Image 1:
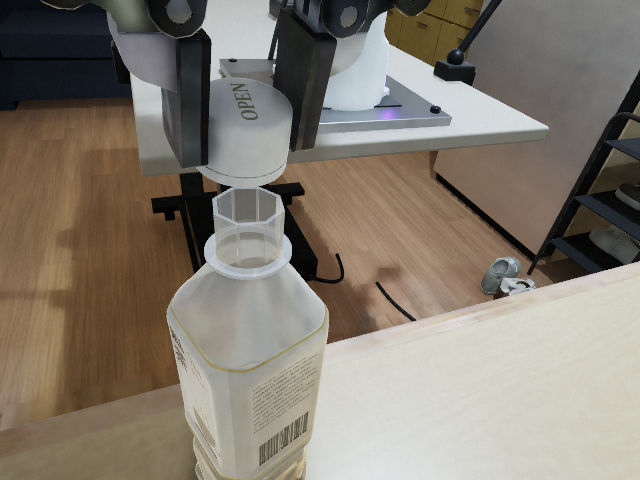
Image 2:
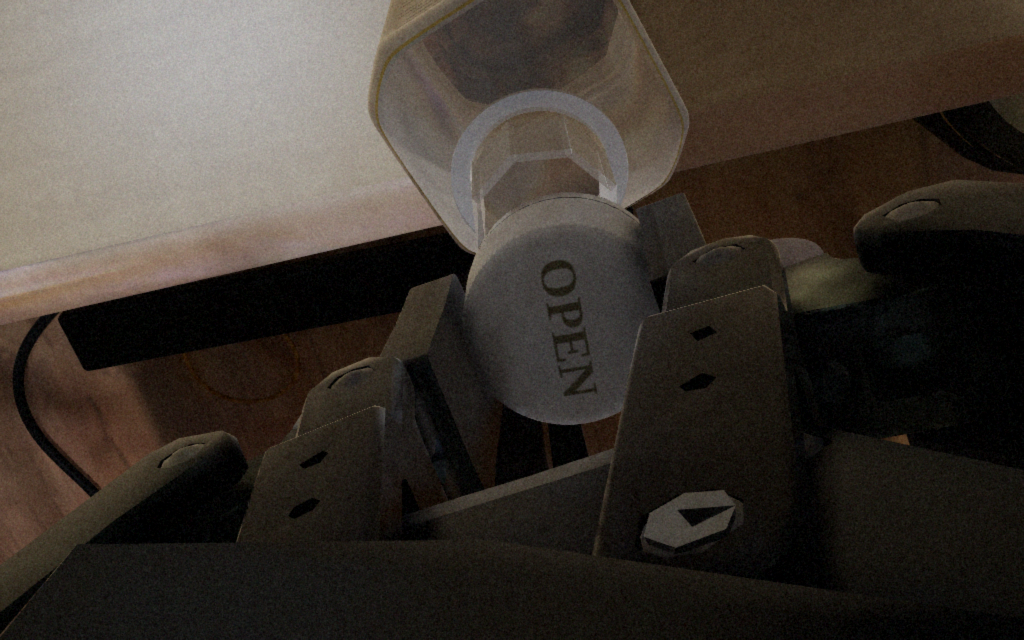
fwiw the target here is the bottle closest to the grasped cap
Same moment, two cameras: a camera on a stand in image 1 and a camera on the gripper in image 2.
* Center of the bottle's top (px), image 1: x=248, y=204
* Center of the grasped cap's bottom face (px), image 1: x=240, y=157
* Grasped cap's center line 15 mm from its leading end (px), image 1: x=243, y=118
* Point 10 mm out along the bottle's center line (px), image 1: x=248, y=179
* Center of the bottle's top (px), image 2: x=545, y=220
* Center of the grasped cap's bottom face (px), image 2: x=567, y=289
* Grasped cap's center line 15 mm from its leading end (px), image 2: x=567, y=318
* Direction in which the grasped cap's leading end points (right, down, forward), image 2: [0.05, -0.30, 0.95]
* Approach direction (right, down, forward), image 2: [-0.03, -0.49, 0.87]
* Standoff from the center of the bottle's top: 15.5 mm
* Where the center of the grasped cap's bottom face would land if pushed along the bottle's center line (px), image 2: x=560, y=247
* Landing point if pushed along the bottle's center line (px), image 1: x=241, y=196

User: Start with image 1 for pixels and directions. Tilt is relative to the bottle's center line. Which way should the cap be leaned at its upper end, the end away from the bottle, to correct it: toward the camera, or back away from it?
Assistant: Back away from it

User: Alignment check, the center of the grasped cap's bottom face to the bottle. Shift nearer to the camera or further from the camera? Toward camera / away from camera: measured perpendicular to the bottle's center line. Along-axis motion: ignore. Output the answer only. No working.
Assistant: Nearer

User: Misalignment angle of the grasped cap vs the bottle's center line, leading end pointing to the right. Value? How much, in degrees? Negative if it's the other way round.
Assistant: -5

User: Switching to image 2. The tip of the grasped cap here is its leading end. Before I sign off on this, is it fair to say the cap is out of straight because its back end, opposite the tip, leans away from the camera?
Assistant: No

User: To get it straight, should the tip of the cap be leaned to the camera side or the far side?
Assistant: Lean it 12° to the camera side.
